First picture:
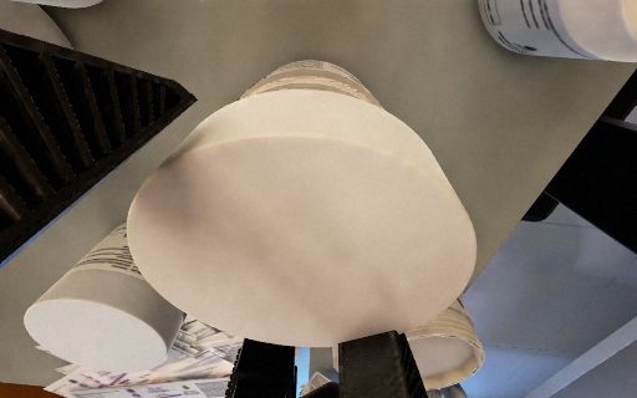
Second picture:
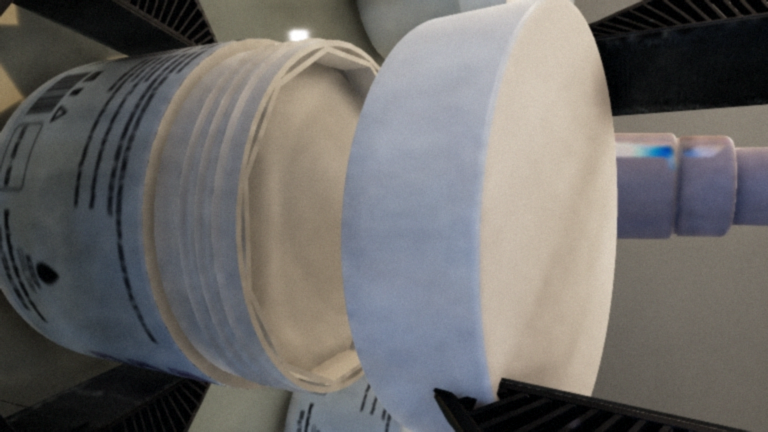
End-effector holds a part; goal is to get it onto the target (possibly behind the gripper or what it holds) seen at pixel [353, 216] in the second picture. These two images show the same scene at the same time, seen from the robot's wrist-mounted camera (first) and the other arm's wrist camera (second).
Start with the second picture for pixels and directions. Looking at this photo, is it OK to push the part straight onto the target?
Not yet. Swing the part's back end 8.4° away from the camera, pivoting on its leading end. Move the part 1.5 mm up in the image and 1.4 mm toward the camera. Then guide it straight on.
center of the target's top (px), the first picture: (306, 186)
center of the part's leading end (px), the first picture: (307, 223)
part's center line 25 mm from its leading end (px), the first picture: (301, 280)
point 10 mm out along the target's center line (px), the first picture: (305, 196)
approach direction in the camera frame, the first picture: [0.01, -0.53, 0.85]
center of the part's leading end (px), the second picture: (466, 226)
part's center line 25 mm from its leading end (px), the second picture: (566, 231)
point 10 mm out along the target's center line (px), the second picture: (385, 218)
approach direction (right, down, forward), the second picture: [-0.90, -0.03, 0.44]
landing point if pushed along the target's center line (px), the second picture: (355, 222)
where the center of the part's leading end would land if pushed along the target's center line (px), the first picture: (310, 184)
